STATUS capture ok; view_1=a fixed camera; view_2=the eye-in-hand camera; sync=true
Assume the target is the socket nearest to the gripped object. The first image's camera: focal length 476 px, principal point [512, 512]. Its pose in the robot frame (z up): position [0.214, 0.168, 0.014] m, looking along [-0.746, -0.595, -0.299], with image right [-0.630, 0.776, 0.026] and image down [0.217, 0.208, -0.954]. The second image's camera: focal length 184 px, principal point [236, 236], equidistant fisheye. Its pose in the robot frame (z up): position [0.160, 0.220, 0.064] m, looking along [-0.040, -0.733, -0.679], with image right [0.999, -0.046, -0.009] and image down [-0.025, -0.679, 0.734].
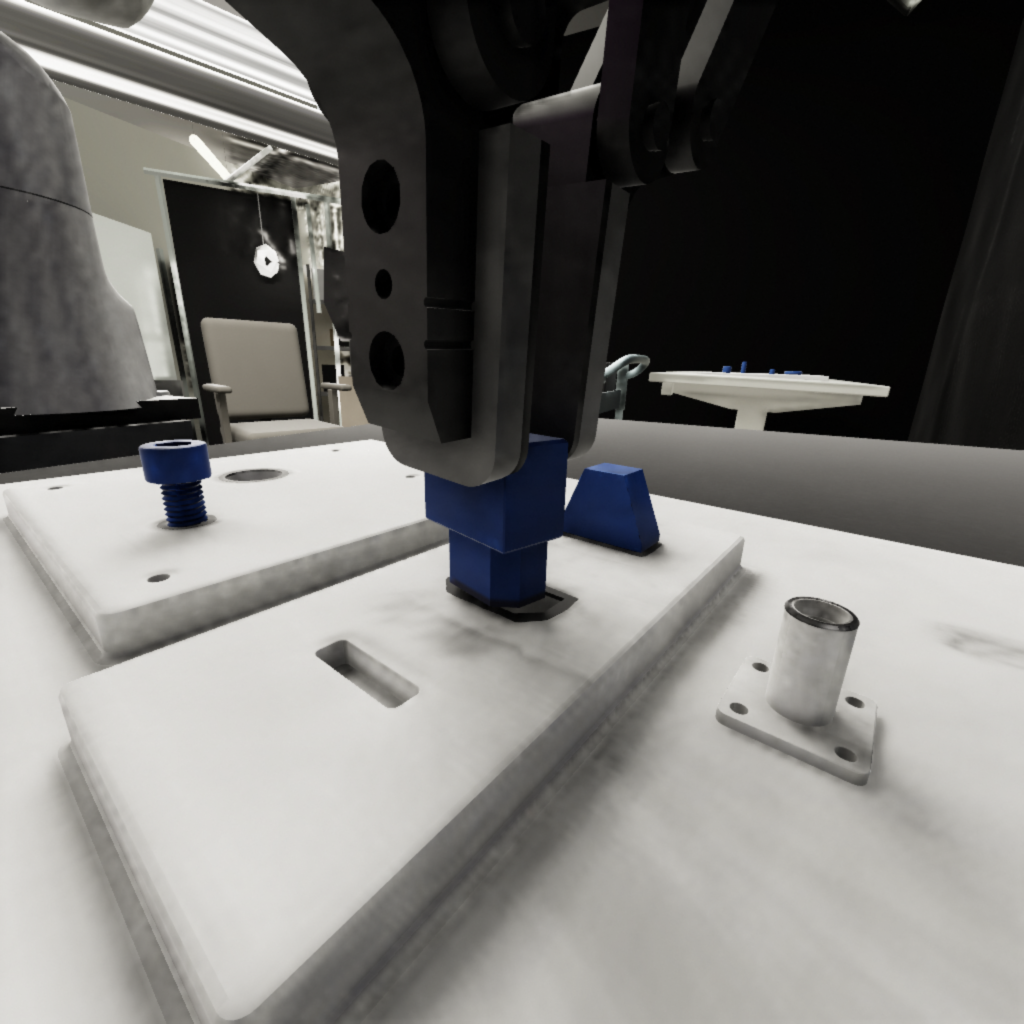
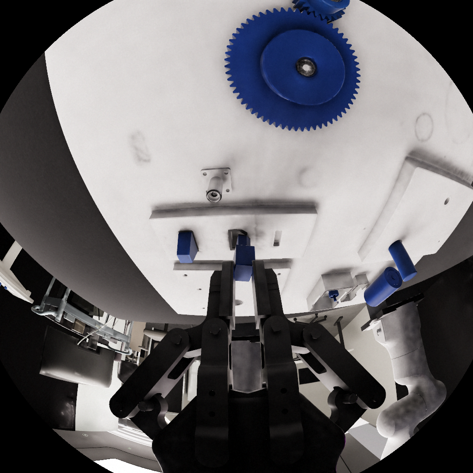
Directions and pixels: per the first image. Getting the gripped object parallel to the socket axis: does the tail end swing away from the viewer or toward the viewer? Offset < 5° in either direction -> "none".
none
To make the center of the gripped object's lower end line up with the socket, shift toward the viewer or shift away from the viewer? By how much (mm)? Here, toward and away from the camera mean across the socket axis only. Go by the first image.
2.1 mm away
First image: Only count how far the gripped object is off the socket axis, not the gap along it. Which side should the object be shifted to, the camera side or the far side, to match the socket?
The far side, 2.1 mm.
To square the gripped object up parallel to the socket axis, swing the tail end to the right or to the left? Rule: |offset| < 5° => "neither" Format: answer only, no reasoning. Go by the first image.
neither
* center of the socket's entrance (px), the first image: [505, 591]
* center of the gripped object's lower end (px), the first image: [490, 586]
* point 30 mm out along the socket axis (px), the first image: [509, 417]
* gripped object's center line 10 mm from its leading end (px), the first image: [490, 530]
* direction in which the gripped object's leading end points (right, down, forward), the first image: [-0.02, 0.96, 0.29]
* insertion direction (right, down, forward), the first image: [-0.03, 0.95, 0.30]
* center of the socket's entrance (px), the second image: [238, 240]
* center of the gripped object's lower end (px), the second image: [242, 242]
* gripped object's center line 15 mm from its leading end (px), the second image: [242, 260]
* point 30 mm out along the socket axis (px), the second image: [237, 276]
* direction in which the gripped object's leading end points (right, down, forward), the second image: [0.02, -0.74, 0.67]
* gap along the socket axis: 2.1 mm
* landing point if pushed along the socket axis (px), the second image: [242, 240]
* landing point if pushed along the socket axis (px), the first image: [490, 597]
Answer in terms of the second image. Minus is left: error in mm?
3.3 mm
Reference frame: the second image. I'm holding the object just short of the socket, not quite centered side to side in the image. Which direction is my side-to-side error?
Rightward.
